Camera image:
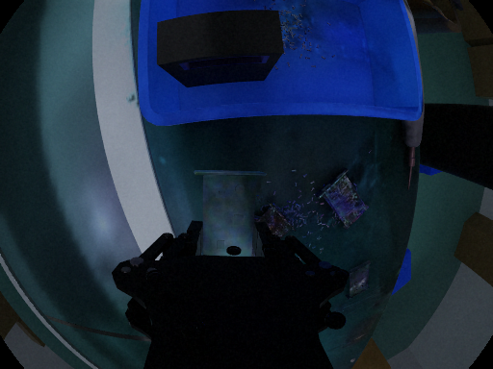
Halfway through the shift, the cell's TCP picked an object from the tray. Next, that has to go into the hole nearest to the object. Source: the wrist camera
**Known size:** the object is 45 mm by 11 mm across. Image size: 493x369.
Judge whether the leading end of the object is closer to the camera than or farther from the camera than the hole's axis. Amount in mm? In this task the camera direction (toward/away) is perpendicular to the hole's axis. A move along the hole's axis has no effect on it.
farther, 1 mm
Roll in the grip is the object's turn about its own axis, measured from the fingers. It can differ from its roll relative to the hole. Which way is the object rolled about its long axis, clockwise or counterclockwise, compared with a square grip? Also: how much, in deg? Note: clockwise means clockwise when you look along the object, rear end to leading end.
clockwise, 12°
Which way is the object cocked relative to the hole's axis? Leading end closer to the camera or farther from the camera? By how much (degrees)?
farther, 7°
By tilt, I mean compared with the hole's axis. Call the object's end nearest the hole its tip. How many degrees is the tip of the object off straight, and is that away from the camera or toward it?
7°, away from the camera
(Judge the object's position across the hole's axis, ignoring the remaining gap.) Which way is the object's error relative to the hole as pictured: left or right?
Left
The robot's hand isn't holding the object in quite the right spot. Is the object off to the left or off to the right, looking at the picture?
It's off to the left.
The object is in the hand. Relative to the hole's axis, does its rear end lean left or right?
left
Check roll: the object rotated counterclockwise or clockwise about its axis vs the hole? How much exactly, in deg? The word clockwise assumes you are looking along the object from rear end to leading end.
clockwise, 14°
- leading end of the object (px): (230, 171)
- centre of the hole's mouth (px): (224, 61)
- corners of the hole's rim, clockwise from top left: (183, 63), (264, 56), (261, 62), (188, 69)
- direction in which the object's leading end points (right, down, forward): [0.05, -0.99, -0.16]
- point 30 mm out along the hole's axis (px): (227, 107)
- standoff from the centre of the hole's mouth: 70 mm
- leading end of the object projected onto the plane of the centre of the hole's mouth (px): (221, 62)
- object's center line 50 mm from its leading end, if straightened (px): (237, 239)
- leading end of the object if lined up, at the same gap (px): (233, 171)
